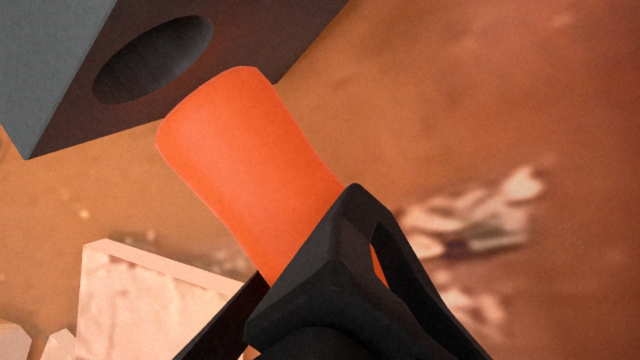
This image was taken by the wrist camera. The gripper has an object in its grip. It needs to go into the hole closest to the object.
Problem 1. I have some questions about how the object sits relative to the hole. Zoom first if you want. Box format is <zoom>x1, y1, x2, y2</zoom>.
<zoom>50, 0, 400, 350</zoom>
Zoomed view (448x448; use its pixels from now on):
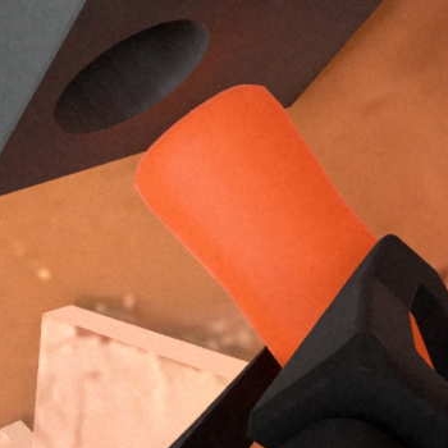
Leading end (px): (193, 128)
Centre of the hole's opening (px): (133, 79)
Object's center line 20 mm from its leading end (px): (254, 205)
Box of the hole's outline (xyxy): [52, 19, 209, 134]
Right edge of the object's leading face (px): (254, 82)
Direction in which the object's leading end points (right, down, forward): [-0.62, -0.78, 0.03]
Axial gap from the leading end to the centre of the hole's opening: 11.8 mm

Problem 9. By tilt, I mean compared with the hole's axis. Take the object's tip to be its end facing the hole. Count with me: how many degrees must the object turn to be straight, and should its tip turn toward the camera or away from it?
6 degrees, away from the camera.

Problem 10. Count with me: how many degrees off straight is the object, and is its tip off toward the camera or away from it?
6 degrees, toward the camera.

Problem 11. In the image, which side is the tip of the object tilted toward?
Left

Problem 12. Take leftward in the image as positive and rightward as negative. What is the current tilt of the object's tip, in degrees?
4°

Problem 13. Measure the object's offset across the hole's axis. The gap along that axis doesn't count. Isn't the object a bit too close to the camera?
No
